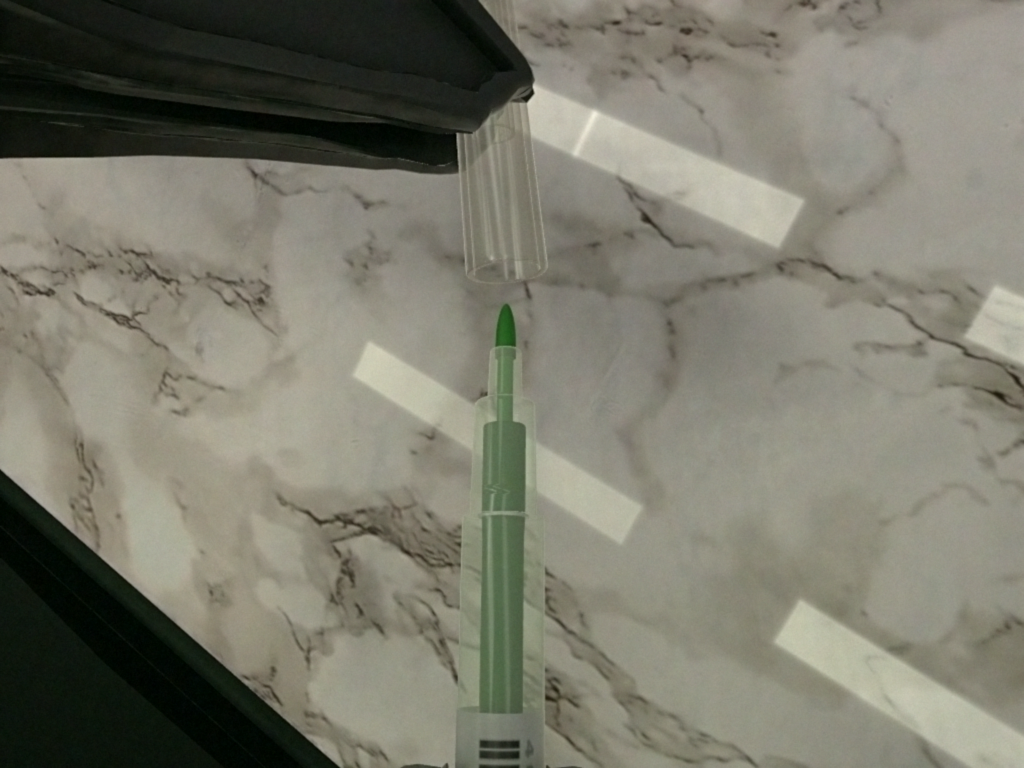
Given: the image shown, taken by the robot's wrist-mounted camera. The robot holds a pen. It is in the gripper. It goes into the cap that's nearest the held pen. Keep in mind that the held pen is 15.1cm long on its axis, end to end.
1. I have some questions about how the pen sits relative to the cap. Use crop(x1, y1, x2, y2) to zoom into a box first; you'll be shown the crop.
crop(350, 140, 680, 470)
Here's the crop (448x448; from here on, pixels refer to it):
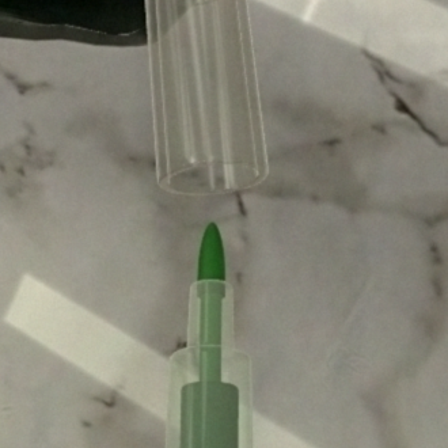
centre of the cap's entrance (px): (213, 178)
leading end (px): (212, 222)
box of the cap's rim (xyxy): [168, 164, 258, 192]
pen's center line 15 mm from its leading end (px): (210, 377)
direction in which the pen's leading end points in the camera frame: [0.01, -0.96, 0.28]
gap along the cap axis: 4.2 mm
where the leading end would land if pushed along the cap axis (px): (207, 179)
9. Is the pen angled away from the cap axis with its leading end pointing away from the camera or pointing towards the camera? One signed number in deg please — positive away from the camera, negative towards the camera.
7
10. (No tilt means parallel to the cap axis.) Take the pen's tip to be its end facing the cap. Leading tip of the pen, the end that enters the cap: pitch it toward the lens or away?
Toward the lens
